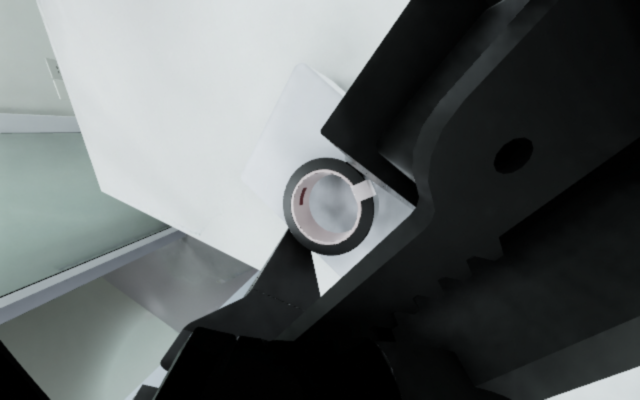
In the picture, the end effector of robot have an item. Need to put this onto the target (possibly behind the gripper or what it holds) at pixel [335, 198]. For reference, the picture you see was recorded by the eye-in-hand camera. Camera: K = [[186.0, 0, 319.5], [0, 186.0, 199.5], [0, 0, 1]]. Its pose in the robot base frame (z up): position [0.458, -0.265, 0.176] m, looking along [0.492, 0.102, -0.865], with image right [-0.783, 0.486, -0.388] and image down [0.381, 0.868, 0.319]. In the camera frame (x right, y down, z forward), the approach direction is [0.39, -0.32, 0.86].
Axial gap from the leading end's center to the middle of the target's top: 14.4 mm

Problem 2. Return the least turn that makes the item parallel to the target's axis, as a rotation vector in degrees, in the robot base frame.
[-12, 5, 0]

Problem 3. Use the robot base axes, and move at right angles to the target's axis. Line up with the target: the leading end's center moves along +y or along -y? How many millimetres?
-y, 1.0 mm

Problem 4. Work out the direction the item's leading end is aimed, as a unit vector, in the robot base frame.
[0.09, 0.21, -0.97]

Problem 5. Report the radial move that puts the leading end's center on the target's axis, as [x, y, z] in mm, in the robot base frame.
[5.0, -1.0, 0.0]
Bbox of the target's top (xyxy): [238, 59, 490, 301]
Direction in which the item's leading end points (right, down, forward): [0.41, -0.09, 0.91]

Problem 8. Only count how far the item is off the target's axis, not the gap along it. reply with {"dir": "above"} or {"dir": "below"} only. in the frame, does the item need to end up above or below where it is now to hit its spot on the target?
{"dir": "below"}

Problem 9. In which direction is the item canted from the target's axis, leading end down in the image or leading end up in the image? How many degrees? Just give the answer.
Down, 13 degrees

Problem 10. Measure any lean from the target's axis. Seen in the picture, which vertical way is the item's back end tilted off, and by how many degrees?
Up, 13°

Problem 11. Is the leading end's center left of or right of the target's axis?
Right

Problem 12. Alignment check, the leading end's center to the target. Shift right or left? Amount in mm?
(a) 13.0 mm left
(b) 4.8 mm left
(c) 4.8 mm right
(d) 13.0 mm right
b

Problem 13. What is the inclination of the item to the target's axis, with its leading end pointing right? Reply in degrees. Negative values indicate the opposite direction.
2
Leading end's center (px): (335, 203)
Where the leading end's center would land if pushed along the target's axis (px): (341, 196)
